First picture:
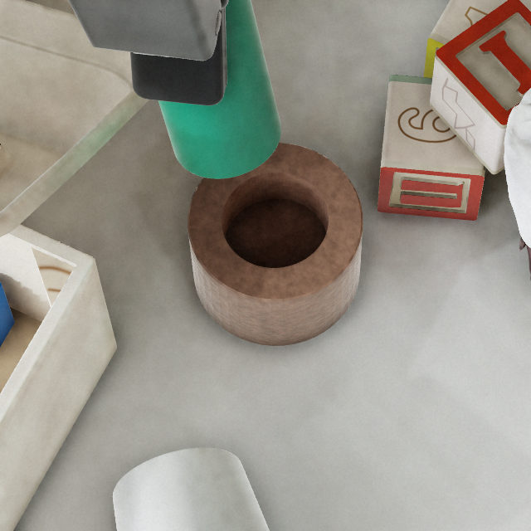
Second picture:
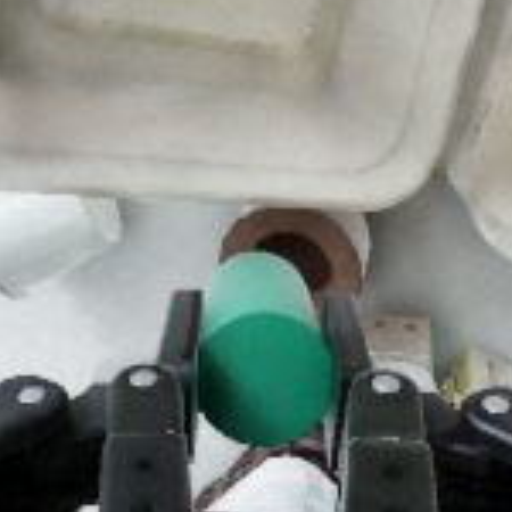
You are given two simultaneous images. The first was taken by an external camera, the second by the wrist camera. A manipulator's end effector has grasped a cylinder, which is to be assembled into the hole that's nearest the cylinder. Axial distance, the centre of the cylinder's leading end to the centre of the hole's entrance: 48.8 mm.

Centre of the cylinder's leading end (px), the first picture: (227, 137)
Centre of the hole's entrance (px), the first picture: (275, 219)
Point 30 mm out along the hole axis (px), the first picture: (273, 172)
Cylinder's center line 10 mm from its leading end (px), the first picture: (220, 112)
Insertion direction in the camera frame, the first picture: [0.02, 0.40, 0.92]
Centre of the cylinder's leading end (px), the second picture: (256, 303)
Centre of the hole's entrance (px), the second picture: (288, 274)
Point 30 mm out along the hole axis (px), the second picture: (271, 312)
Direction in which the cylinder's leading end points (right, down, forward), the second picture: [0.11, -0.28, 0.96]
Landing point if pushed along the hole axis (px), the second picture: (287, 241)
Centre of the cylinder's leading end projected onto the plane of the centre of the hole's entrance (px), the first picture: (233, 217)
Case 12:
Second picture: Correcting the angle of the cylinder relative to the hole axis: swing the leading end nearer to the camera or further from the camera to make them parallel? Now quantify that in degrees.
15.2° nearer
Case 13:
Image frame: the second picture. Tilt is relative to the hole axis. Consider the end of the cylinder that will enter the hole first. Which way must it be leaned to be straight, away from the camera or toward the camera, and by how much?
Toward the camera, 15.2°
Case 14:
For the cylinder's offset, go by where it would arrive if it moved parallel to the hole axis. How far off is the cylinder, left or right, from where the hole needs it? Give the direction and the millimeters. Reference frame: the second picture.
5 mm left
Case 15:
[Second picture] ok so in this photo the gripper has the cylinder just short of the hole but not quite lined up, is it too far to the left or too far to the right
too far to the left
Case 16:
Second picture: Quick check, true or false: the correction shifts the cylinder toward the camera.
False
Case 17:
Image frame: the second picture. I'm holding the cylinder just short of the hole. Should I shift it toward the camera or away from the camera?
I should shift it away from the camera.
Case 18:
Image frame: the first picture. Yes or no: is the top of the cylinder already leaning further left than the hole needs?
yes
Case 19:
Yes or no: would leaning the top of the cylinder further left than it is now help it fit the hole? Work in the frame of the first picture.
no
